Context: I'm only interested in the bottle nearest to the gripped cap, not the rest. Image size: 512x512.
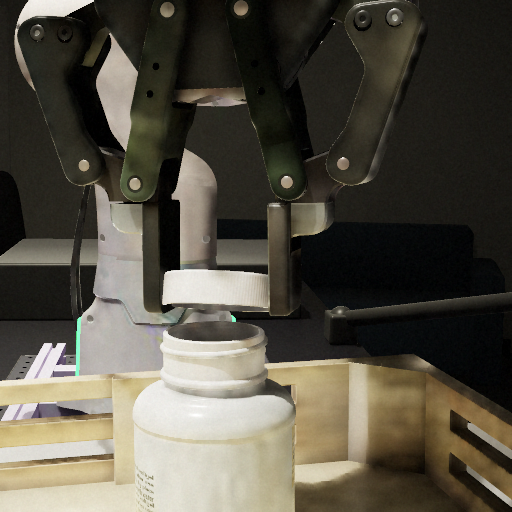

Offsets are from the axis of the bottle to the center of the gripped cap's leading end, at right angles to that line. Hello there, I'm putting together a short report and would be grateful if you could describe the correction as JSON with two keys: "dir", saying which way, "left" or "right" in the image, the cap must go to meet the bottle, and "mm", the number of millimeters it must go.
{"dir": "left", "mm": 2.5}
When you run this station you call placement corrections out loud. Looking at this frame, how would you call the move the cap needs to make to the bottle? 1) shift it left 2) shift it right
1
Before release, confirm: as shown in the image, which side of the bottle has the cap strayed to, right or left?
Right
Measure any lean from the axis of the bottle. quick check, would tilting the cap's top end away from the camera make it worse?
yes
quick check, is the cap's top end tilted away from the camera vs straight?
yes
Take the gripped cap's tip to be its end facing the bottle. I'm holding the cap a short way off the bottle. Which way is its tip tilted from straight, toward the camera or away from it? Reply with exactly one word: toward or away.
toward
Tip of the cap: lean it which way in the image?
Right
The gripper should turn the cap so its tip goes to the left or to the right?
So the tip goes to the right.
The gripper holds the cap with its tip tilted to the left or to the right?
The tip is tilted to the left.
